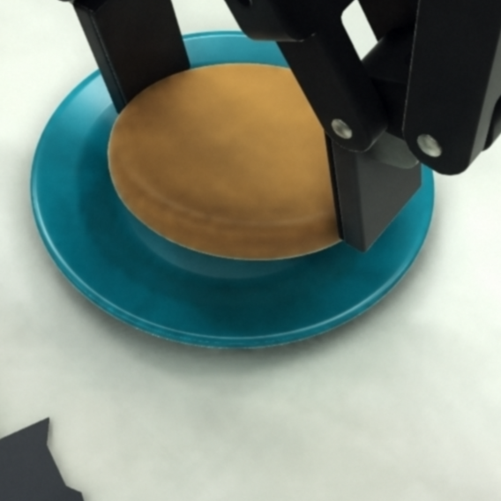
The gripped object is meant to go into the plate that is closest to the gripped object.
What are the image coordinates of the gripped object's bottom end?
[249, 170]
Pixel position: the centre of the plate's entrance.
[232, 167]
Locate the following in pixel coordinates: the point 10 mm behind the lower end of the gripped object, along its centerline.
[251, 136]
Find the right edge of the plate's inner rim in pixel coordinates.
[414, 175]
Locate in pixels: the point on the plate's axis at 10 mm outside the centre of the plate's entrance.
[233, 140]
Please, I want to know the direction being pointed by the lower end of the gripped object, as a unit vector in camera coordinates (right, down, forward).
[-0.05, 0.71, 0.70]
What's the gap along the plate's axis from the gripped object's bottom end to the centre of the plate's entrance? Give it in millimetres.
9 mm
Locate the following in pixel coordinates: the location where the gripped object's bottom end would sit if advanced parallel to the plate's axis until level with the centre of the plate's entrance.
[248, 193]
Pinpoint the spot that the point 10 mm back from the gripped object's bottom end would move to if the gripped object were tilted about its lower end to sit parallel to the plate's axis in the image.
[251, 142]
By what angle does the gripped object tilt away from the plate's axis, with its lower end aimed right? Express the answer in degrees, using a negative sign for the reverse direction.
-1
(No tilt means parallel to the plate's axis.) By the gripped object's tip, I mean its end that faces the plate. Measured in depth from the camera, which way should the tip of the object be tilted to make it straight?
Away from the camera
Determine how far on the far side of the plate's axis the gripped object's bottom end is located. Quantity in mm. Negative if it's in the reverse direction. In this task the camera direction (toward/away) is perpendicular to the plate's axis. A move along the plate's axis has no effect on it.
-8
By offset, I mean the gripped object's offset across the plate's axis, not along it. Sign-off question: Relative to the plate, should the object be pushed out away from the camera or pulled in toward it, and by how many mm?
Out away from the camera, 8 mm
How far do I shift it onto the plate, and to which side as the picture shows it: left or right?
4 mm to the left
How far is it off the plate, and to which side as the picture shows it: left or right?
4 mm to the right
